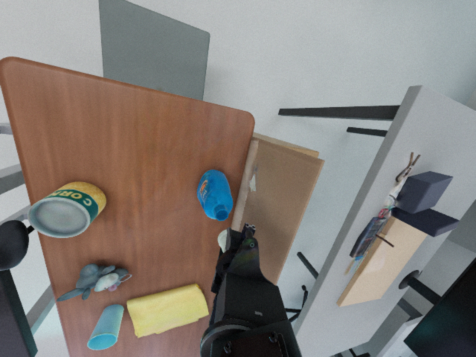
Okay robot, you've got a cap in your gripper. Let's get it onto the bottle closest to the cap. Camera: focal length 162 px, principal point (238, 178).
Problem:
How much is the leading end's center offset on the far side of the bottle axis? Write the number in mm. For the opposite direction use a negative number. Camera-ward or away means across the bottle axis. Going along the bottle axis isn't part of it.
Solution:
13

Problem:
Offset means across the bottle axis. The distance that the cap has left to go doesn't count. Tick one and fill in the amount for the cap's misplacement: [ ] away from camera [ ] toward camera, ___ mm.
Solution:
Away from camera, 13 mm

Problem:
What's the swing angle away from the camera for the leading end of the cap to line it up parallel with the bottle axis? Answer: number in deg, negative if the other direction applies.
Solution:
-4
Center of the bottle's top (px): (222, 215)
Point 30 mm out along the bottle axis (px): (226, 228)
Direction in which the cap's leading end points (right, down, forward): [-0.28, -0.30, 0.91]
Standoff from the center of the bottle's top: 31 mm
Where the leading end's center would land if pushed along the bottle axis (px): (222, 222)
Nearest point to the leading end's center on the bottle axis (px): (226, 228)
